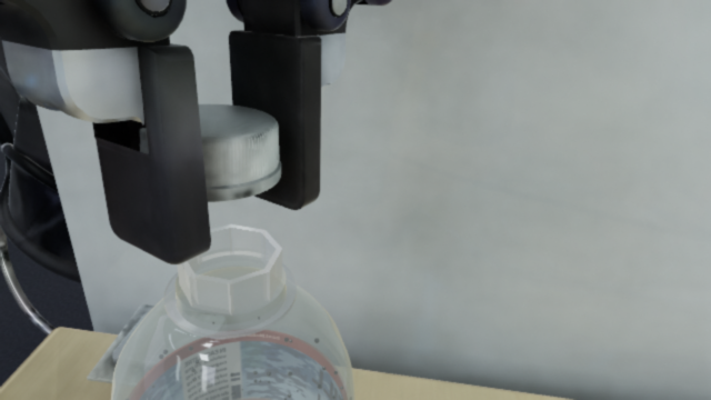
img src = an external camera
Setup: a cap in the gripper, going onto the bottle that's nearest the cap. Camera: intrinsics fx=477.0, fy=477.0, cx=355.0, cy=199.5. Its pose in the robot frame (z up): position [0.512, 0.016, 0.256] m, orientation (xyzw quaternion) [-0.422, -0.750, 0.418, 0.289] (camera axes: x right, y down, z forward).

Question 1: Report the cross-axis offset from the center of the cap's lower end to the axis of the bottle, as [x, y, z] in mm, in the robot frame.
[0.2, 3.9, 0.0]
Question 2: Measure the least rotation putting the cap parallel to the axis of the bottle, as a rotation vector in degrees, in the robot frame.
[-3, 4, 0]
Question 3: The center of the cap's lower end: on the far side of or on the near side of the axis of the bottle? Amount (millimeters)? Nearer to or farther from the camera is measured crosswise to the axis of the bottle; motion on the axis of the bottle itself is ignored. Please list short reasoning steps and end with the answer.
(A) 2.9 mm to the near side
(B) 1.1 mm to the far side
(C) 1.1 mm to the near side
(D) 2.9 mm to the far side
Lower end at (213, 174), bottle at (230, 251)
Gap along the axis ≈ 18.3 mm
Pushed straight on, it lands at (218, 245)
Its miss has a component of 7.1 px to the far side
Scale that way ≈ 2.49 px/mm
Offset = 7.1 / 2.49 = 2.9 mm
So: D
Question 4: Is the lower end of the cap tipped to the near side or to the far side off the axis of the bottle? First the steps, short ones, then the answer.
If it were straight, the cap would be seen about 64° from end-on
It's seen about 69° from end-on
Its upper end leans 69 - 64 = 5° to the far side, so its lower end points to the near side
So: near side
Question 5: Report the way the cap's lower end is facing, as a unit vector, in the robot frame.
[0.07, 0.05, -1.00]
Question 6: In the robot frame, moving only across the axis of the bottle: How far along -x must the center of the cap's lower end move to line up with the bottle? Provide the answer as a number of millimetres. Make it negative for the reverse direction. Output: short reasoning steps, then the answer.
Move right ≈ 2.6 mm, along [-0.69, 0.72, 0.00]
Move to the far side ≈ -2.9 mm, along [-0.72, -0.69, 0.00]
x: 2.6 × -0.69 + -2.9 × -0.72 = 0.3 mm
So: -0.3
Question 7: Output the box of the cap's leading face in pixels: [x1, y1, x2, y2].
[140, 152, 280, 202]
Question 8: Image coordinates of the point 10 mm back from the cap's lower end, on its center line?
(210, 129)
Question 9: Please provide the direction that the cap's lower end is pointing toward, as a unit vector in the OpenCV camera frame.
[-0.07, 0.91, 0.41]
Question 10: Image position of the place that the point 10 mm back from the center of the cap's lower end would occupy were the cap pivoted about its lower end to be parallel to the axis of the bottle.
(210, 130)
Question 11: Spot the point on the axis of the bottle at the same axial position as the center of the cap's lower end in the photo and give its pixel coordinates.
(226, 180)
